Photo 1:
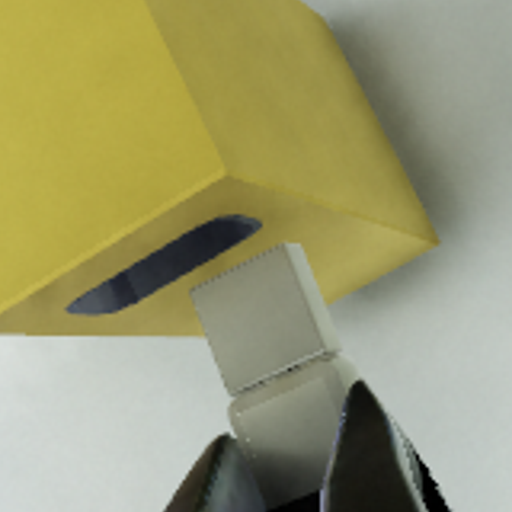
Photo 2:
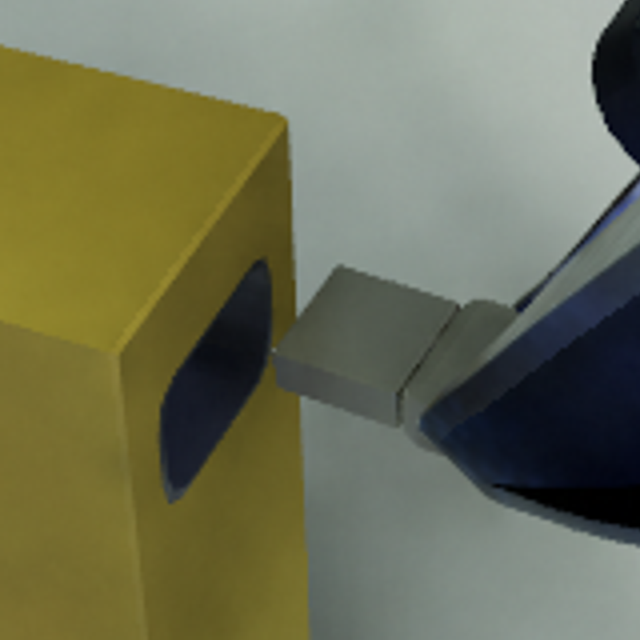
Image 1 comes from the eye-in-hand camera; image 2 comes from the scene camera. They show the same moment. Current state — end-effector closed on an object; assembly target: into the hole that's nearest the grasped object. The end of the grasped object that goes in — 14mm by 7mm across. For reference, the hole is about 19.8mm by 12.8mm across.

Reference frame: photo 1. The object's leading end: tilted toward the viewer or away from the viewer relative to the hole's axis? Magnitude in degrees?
Toward, 1°
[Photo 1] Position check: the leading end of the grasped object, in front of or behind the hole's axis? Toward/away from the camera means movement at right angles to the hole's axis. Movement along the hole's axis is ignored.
In front
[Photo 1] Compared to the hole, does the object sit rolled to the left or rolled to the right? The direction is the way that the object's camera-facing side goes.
Left
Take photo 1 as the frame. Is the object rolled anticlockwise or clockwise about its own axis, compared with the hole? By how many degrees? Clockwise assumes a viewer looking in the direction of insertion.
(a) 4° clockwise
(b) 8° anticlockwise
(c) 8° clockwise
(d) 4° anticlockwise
d
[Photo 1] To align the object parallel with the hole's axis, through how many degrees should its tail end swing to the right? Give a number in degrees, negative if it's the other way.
+4
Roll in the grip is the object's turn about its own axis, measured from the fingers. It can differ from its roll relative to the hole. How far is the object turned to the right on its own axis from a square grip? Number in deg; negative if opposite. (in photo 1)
-1
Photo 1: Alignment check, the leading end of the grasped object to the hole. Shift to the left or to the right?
Left
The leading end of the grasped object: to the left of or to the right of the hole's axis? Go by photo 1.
Right
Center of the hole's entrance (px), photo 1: (164, 267)
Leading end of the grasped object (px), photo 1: (243, 266)
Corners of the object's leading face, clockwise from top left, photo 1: (185, 289), (283, 240), (302, 242), (206, 290)
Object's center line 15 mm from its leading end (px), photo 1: (297, 402)
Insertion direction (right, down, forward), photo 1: [-0.43, -0.89, 0.13]
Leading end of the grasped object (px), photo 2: (305, 324)
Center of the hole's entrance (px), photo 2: (217, 380)
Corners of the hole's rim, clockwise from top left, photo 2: (264, 253), (270, 362), (170, 508), (160, 399)
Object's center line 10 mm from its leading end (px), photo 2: (409, 359)
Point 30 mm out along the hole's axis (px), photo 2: (551, 477)
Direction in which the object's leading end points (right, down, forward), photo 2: [-0.83, -0.32, 0.46]
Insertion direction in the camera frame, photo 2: [-0.87, -0.28, 0.41]
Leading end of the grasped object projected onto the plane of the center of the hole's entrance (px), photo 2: (259, 311)
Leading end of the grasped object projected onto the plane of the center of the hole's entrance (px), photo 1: (225, 228)
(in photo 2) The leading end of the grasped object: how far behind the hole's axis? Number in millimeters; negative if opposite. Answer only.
+5.1
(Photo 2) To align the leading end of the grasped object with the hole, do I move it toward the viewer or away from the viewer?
Toward
